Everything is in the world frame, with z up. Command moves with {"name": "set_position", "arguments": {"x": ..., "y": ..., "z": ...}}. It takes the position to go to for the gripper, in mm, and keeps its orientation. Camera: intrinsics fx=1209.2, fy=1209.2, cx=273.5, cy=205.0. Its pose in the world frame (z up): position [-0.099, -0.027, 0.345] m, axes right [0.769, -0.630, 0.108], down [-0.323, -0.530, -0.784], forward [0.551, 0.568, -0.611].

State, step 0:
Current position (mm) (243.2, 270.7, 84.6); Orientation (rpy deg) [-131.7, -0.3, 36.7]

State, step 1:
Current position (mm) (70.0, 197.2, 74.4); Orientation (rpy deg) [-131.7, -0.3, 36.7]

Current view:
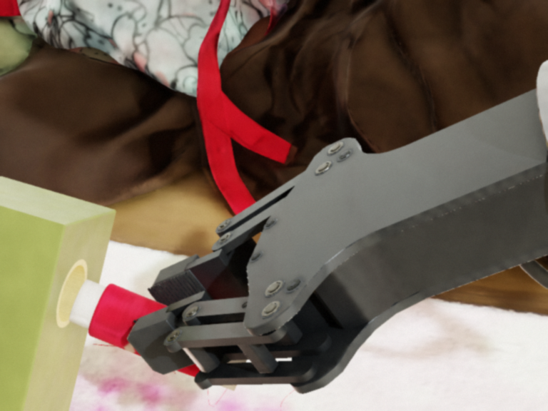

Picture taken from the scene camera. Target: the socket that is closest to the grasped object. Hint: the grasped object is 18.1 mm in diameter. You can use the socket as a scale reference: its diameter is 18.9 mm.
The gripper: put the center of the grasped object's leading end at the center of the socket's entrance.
{"name": "set_position", "arguments": {"x": 69.0, "y": 199.2, "z": 76.3}}

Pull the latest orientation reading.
[-131.7, -0.3, 36.7]

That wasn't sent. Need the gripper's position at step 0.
(243.2, 270.7, 84.6)
